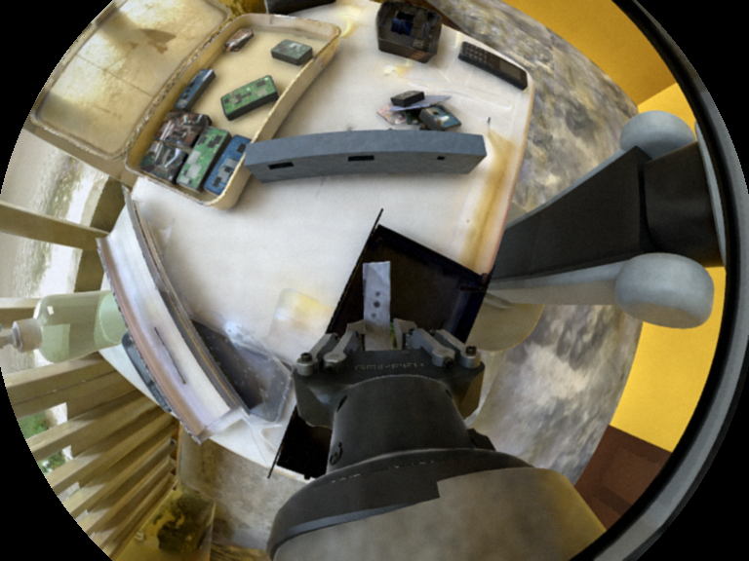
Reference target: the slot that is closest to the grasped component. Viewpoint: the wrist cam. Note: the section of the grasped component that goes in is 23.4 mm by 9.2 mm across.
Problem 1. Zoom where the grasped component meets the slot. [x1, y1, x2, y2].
[220, 110, 490, 380]
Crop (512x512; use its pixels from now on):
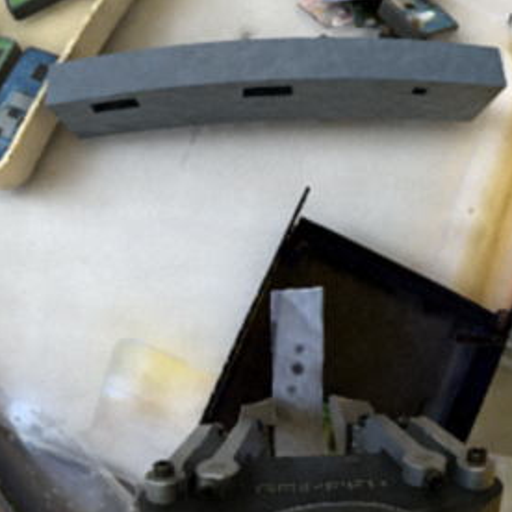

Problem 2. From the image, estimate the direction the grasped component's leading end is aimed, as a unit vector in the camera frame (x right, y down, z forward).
[-0.04, -0.99, -0.09]

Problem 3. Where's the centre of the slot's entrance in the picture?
(267, 91)

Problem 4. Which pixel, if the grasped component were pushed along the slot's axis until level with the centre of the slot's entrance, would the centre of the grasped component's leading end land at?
(284, 84)

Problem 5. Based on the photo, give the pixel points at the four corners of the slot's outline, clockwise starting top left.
(241, 87), (293, 85), (292, 95), (242, 97)

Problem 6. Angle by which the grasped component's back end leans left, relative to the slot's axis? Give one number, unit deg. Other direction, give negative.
1

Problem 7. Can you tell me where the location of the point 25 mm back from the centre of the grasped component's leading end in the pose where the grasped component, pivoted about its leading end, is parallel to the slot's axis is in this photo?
(300, 344)

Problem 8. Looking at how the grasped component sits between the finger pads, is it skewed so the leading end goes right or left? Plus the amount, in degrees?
1° left

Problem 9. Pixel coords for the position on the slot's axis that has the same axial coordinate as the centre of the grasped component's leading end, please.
(278, 290)

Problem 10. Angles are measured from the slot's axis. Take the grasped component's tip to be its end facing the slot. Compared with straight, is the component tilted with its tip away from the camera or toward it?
It's tilted with its tip toward the camera.

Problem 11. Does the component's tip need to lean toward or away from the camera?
It needs to lean away from the camera.

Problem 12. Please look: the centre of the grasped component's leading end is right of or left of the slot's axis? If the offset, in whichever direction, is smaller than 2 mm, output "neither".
right

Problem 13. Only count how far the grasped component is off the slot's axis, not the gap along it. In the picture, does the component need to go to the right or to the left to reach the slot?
It needs to go to the left.

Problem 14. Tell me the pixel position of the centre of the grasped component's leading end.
(297, 288)

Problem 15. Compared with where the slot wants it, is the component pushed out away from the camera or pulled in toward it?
Pulled in

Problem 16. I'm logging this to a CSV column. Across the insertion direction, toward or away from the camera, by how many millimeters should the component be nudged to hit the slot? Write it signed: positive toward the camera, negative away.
-6.1
